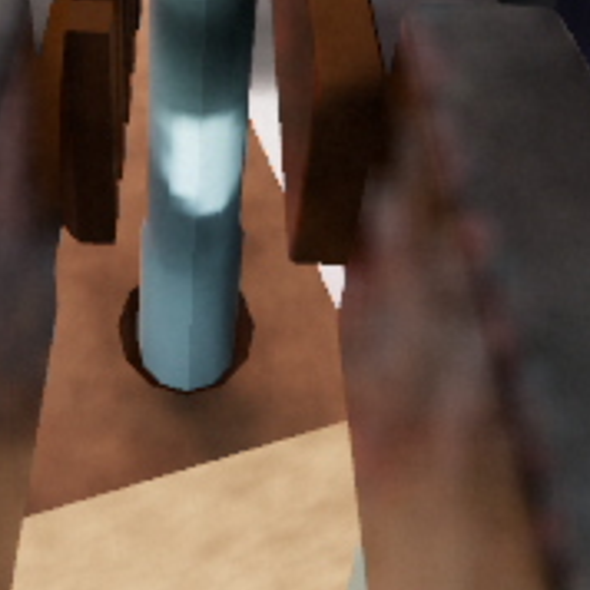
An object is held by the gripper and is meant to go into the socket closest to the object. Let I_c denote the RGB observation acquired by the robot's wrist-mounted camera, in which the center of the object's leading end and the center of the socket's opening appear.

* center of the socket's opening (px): (186, 325)
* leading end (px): (186, 349)
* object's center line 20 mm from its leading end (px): (192, 227)
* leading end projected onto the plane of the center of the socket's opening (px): (185, 359)
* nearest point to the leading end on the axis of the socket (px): (186, 314)
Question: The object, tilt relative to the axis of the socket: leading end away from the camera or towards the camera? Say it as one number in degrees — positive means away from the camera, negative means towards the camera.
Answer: -1
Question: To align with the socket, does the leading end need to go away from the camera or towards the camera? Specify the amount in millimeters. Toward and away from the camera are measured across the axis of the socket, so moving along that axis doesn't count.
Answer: 4.3 mm away
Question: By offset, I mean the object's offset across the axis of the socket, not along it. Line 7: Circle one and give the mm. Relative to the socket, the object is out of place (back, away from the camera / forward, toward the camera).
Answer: Forward, toward the camera, 4.3 mm
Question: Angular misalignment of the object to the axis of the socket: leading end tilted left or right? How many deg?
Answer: 0°
